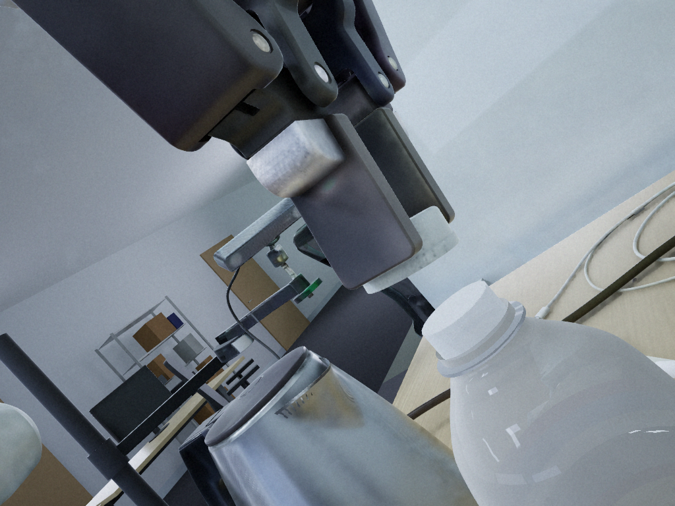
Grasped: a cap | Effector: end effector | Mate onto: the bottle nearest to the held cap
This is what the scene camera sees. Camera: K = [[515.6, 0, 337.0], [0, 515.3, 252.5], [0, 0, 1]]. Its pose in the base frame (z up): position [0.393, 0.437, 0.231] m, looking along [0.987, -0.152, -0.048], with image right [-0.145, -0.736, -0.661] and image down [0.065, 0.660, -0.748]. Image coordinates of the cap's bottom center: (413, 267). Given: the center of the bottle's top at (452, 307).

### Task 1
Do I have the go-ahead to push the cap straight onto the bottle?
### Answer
Not yet. Tilt the cap's rear end 10° left and 3° closer to the camera, pivoting on its bottom. Move the cap 3 mm farther from the camera. Then push it straight on.

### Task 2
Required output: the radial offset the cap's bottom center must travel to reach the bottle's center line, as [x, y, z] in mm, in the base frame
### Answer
[2.5, -1.5, 0.0]

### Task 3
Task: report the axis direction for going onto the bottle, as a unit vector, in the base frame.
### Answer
[0.00, 0.00, -1.00]

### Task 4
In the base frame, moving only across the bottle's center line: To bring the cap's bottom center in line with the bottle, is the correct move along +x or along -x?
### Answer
+x

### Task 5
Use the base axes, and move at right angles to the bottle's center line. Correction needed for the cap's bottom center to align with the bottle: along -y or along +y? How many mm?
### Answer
-y, 2 mm

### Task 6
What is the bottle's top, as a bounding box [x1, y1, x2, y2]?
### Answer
[421, 280, 486, 335]

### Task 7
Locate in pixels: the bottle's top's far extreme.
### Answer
(445, 299)

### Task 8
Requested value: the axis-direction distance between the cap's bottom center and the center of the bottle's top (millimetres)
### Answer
16 mm

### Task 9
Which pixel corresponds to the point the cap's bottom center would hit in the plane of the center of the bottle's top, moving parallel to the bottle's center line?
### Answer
(452, 311)
